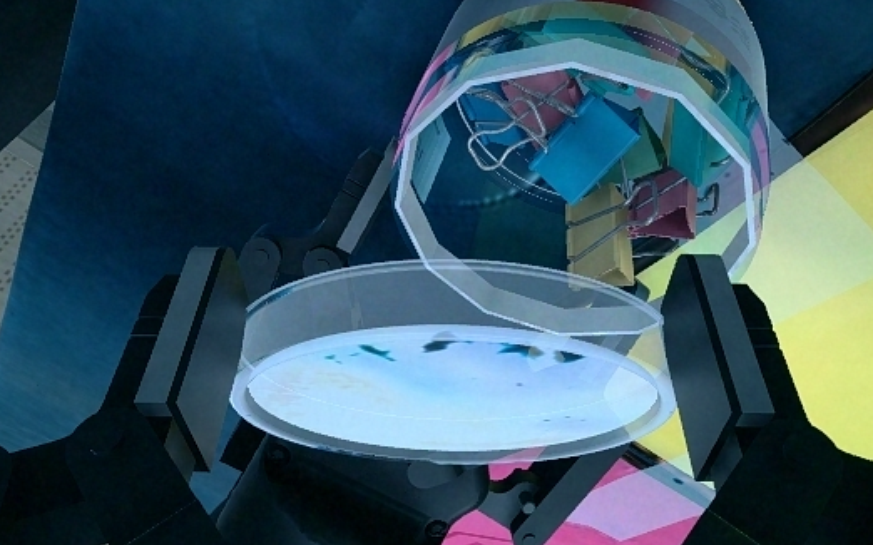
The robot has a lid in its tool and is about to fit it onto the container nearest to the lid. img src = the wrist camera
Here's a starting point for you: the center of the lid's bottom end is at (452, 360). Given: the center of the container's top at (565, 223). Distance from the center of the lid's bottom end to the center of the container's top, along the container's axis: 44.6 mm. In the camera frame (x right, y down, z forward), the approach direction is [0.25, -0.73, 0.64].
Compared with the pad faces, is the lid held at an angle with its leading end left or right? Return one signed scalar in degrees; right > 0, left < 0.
0
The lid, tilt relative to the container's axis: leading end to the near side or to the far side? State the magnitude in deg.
Near side, 14°
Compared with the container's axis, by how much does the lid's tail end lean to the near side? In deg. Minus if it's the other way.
-14
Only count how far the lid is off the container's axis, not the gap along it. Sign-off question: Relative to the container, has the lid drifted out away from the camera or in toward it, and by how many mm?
Out away from the camera, 11.1 mm
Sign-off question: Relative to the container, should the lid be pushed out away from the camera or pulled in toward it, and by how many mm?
In toward the camera, 11.1 mm
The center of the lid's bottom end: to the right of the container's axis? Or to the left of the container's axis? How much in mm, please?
Left, 18.9 mm
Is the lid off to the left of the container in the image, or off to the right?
It's off to the left.
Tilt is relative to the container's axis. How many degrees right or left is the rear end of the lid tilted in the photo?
14° right.
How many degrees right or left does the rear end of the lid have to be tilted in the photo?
14° left.
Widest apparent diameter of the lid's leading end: 442 px
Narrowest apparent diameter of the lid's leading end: 161 px
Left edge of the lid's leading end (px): (237, 354)
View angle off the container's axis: 43°
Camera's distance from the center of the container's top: 19.5 cm
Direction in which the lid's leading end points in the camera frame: [0.02, -0.90, 0.44]
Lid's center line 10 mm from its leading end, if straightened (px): (442, 395)
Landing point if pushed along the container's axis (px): (491, 235)
